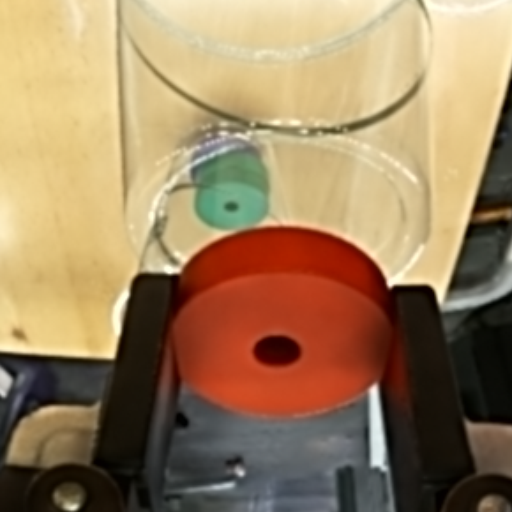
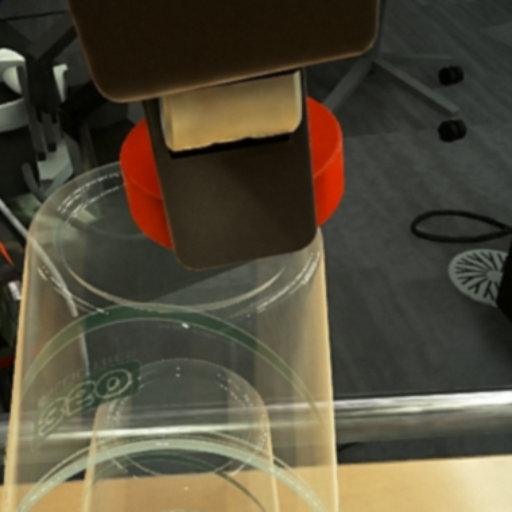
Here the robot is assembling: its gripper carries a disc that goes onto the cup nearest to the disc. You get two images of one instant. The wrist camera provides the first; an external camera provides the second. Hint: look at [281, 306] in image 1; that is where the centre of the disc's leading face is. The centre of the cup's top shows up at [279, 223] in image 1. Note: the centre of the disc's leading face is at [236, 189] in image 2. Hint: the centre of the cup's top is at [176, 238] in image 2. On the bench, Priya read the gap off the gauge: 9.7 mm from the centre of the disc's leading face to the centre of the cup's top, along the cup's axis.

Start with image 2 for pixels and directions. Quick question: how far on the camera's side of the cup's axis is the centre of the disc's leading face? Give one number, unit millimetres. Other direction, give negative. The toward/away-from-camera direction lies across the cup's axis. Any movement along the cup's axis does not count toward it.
-1.5
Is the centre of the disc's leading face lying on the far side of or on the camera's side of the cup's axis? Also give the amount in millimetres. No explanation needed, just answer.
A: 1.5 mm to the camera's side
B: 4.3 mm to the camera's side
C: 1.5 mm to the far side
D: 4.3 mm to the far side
C
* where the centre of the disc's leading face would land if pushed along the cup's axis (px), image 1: [279, 261]
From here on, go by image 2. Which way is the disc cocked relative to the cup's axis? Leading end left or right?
right
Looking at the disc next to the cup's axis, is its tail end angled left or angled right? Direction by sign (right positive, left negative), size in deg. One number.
-9
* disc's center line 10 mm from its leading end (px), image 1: [281, 350]
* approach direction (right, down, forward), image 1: [-0.03, -0.61, 0.79]
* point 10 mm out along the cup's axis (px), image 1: [281, 271]
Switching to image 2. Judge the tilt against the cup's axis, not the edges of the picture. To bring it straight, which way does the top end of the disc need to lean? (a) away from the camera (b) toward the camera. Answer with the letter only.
a
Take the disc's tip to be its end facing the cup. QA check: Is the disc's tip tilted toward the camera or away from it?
The tip is tilted 3° away from the camera.
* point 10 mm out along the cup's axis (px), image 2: [176, 190]
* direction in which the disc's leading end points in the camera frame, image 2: [0.12, 0.81, 0.57]
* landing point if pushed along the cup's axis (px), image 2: [233, 235]
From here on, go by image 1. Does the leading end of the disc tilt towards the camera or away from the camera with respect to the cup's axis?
away
